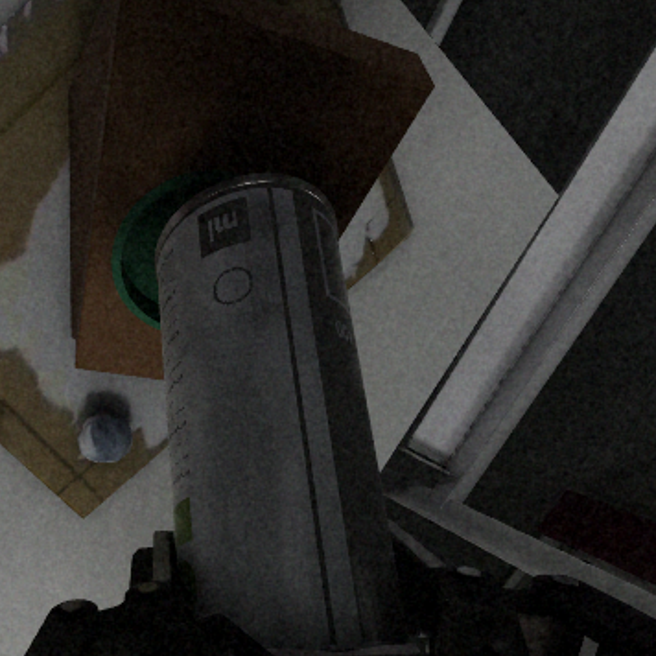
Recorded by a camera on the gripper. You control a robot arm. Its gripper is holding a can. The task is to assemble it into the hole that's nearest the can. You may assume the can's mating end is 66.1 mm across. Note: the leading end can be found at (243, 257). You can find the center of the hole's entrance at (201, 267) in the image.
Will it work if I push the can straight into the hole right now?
Not yet. Swing the can's tail end 10° toward the viewer, pivoting on its leading end. Move the can 16.5 mm to the left and 13.1 mm away from the viewer. Then guide it straight in.
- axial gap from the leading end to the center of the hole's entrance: 16.7 mm
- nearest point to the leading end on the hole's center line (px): (204, 295)
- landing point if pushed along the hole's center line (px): (238, 227)
